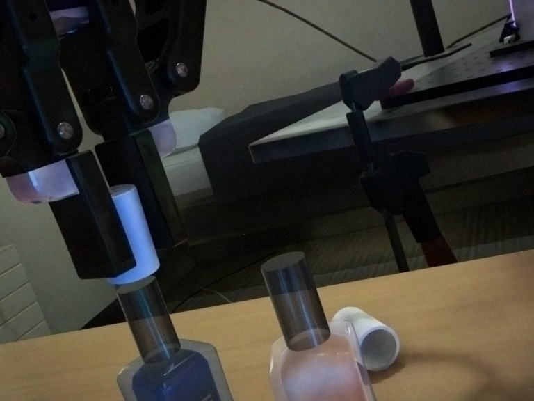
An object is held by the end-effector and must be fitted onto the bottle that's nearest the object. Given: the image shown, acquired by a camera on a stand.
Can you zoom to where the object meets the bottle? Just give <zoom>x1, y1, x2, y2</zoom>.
<zoom>80, 230, 180, 330</zoom>
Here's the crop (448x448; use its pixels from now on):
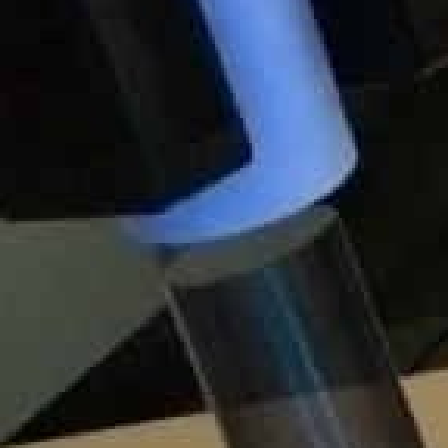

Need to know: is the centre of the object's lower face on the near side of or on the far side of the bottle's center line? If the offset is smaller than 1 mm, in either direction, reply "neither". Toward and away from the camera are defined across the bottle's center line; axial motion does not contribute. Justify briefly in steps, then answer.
Bottom at (241, 191), bottle at (248, 244)
Gap along the axis ≈ 3.4 mm
Pushed straight on, it lands at (257, 234)
Its miss has a component of 6.0 px to the far side
Scale that way ≈ 3.5 px/mm
Offset = 6.0 / 3.5 = 1.7 mm
So: Far side

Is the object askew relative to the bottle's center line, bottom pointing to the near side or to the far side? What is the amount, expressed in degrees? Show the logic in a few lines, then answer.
If it were straight, the object would be seen about 76° from end-on
It's seen about 71° from end-on
Its top leans 76 - 71 = 5° to the near side, so its bottom points to the far side
So: 5° to the far side

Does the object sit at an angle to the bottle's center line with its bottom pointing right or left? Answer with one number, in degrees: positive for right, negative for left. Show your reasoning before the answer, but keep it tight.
Bottom at (241, 191)
10 mm back along its center line: (202, 63)
If it were straight, that would be at (192, 63)
The difference has a component of 9.1 px right
At about 14.41 px/mm, that's 9.1 / 14.41 = 0.6 mm
Its top leans asin(0.6 / 10) = 3° that way, so its bottom points left
So: -3
